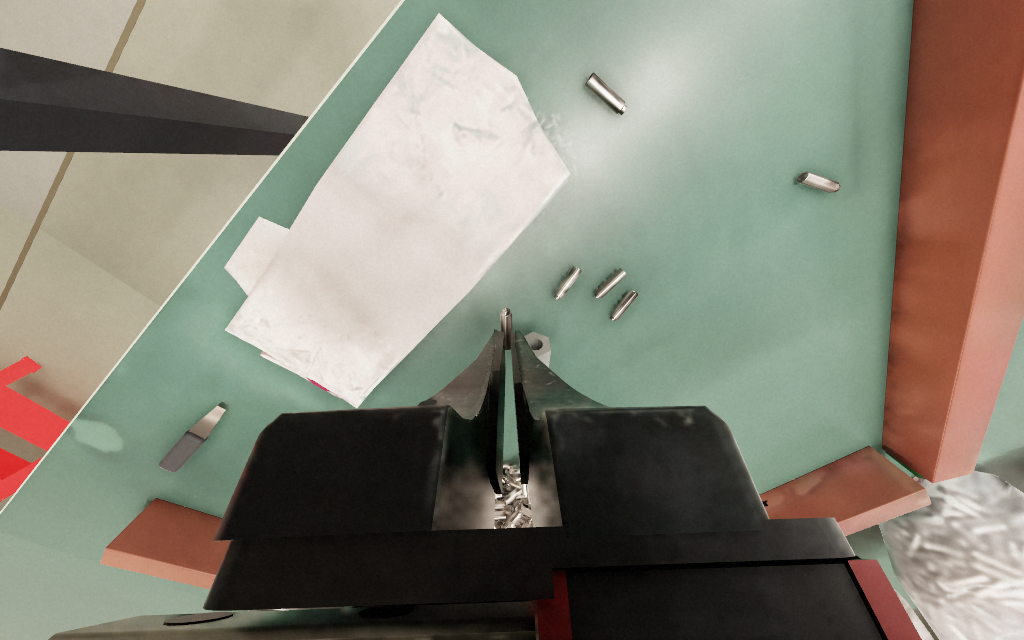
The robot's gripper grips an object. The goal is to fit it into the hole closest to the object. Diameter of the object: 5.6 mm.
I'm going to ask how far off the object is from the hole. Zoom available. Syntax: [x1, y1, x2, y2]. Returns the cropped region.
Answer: [440, 300, 570, 430]
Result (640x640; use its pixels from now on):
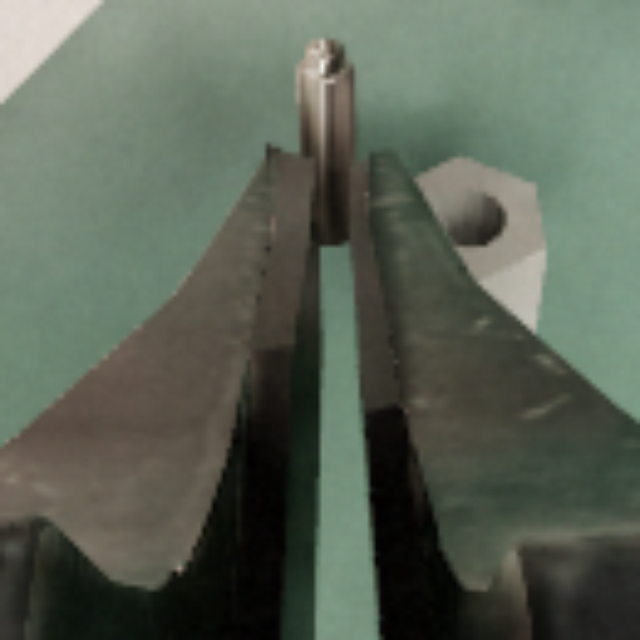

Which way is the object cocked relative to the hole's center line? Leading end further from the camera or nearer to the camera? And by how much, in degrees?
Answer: Nearer, 14°

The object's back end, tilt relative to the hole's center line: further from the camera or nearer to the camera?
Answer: Further
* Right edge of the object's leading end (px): [358, 232]

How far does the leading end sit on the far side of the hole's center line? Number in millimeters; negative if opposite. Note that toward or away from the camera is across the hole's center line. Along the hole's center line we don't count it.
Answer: -11.9

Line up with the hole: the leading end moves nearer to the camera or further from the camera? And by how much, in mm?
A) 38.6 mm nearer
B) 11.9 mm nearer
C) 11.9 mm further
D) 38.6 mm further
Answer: C
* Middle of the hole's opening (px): [467, 217]
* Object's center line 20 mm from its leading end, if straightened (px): [329, 87]
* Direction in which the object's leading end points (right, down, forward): [0.02, 0.86, 0.50]
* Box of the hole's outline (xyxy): [428, 188, 506, 247]
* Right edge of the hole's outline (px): [506, 219]
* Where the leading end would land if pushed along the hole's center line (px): [331, 297]
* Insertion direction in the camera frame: [-0.01, 0.71, 0.70]
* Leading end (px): [331, 231]
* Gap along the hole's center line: 10.6 mm
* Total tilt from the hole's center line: 14°
